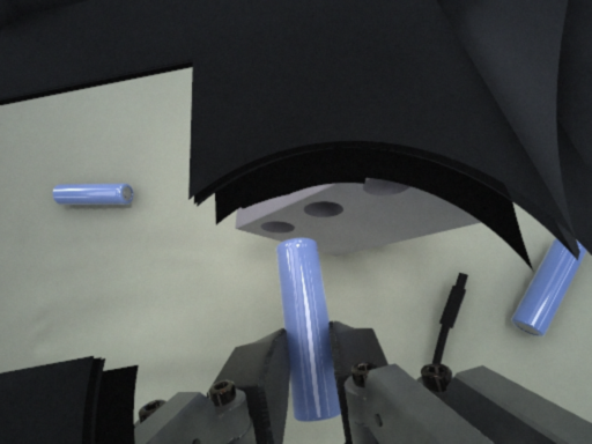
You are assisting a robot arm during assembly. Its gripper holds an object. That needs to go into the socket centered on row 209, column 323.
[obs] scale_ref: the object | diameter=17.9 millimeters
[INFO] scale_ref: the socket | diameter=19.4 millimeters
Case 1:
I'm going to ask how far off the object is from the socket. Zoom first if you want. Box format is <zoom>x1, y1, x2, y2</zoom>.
<zoom>90, 130, 390, 430</zoom>
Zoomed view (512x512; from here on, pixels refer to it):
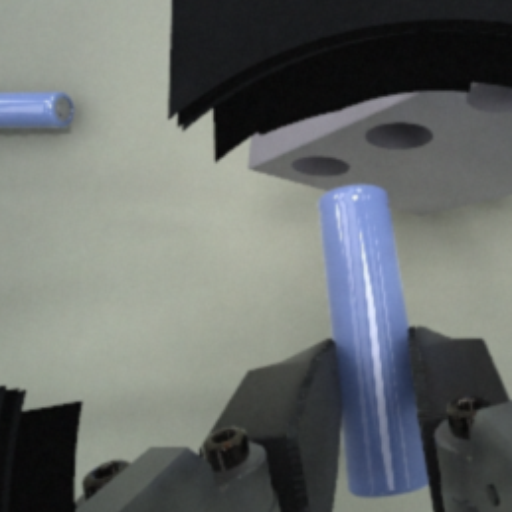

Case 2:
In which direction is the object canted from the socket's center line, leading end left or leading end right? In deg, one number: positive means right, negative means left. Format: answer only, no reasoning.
-8.8

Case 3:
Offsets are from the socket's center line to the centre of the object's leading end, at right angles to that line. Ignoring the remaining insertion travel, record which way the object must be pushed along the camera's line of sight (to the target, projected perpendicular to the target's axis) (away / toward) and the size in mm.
Away, 11 mm

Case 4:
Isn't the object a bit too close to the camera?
Yes
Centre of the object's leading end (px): (352, 195)
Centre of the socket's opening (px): (398, 136)
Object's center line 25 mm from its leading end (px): (365, 294)
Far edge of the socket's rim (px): (397, 149)
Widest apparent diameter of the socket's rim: 68 px
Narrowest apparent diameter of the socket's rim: 27 px
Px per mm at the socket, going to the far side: 1.4
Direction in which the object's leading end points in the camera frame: [-0.13, -0.91, 0.39]
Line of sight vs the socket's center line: 66.9 deg
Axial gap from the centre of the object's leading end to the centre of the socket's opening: 21 mm
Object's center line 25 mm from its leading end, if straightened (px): (349, 296)
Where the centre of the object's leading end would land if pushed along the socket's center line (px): (354, 120)
